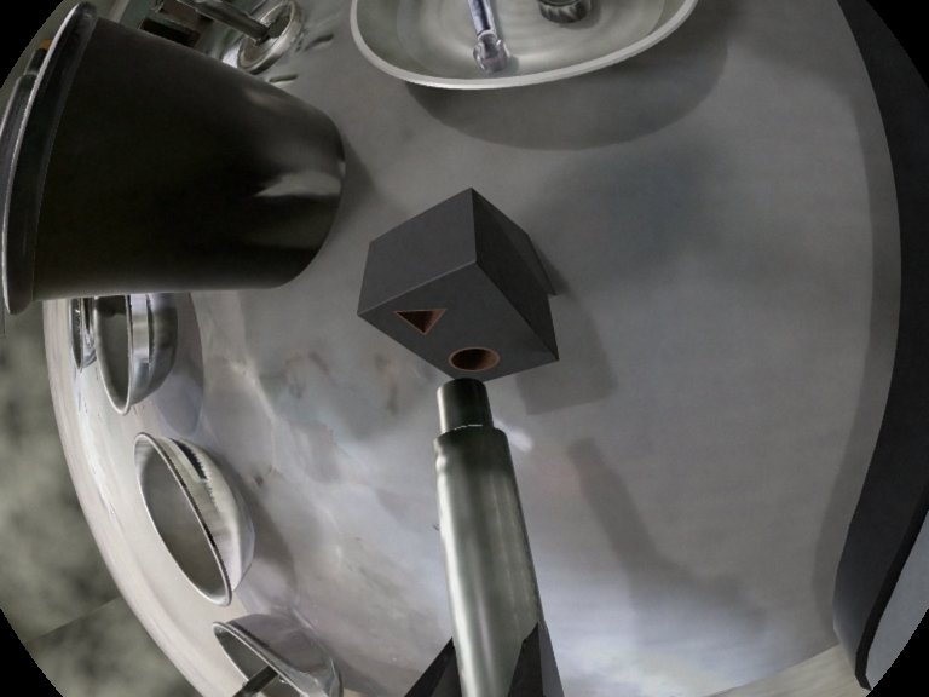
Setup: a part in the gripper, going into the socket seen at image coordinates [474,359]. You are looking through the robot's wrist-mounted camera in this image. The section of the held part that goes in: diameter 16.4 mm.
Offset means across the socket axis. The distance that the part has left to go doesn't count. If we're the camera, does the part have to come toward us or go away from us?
away from us
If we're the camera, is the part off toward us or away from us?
toward us
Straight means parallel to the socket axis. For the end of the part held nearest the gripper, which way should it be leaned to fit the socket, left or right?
left
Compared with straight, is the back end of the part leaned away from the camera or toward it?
Toward the camera
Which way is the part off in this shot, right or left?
It's off to the left.
